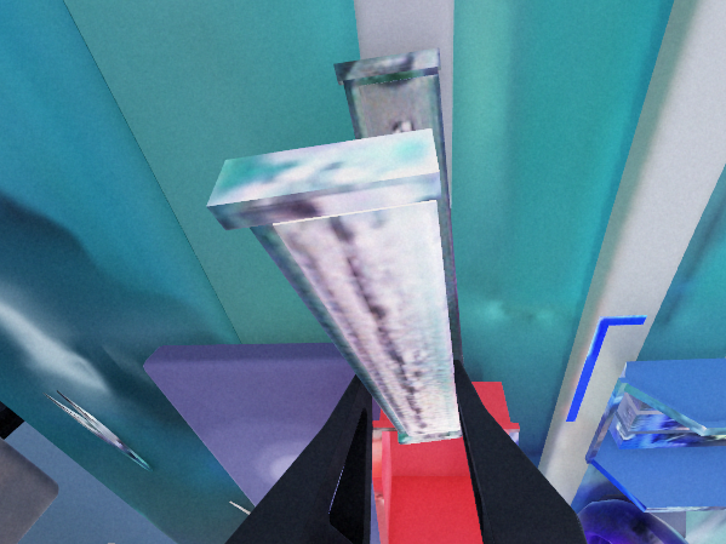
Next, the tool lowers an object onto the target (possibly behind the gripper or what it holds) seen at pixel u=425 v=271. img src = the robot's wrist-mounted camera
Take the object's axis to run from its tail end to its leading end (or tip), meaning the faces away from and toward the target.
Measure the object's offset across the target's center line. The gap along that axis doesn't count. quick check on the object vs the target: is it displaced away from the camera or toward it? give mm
away from the camera, 9.5 mm
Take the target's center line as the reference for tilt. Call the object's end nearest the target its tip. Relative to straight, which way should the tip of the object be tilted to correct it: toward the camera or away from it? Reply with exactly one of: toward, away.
away
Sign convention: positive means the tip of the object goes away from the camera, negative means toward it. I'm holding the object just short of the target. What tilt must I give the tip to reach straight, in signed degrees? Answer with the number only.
20
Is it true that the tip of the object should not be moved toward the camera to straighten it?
Yes
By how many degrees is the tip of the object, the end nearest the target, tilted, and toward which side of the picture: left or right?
6° to the left
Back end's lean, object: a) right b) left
a
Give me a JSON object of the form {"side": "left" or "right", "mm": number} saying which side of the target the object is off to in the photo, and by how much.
{"side": "left", "mm": 7.7}
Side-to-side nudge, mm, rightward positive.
7.7 mm
